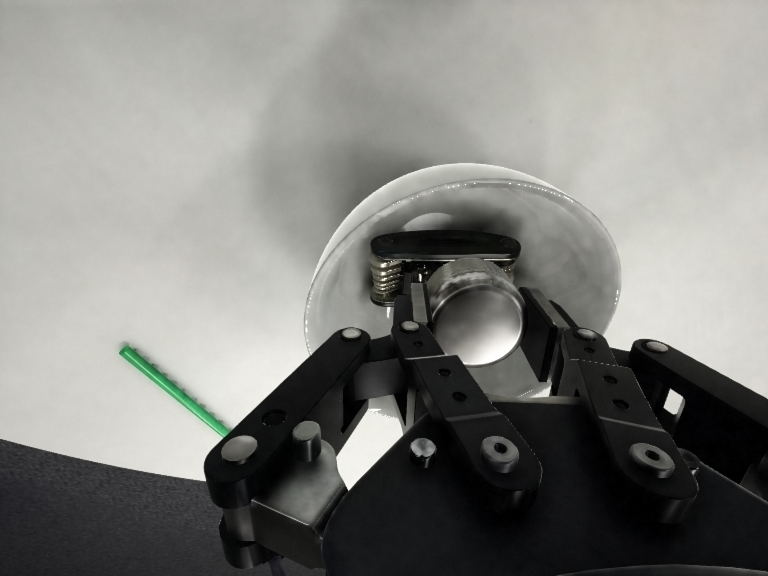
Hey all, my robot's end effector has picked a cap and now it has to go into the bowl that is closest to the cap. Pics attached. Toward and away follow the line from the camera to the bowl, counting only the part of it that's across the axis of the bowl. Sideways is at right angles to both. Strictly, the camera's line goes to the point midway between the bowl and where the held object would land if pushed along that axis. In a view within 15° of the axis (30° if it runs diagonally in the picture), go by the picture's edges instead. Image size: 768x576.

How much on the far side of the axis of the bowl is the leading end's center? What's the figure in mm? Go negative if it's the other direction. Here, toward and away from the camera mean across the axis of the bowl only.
-24.0
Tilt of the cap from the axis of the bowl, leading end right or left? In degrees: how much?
Right, 1 degree
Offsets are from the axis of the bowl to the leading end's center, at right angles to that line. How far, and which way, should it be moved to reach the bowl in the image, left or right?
6.7 mm left
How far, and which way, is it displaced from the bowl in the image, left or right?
6.7 mm right
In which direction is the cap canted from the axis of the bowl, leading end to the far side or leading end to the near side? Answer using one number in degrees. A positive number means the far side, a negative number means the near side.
16
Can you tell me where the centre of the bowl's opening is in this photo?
(461, 328)
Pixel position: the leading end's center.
(466, 299)
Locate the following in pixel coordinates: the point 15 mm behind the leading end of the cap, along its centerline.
(472, 314)
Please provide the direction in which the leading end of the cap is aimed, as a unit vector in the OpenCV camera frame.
[0.03, -0.39, 0.92]
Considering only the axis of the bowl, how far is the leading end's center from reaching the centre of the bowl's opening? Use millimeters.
7.2 mm
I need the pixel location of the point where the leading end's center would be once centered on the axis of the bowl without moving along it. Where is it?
(465, 339)
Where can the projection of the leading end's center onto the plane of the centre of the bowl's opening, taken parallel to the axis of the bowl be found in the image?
(462, 289)
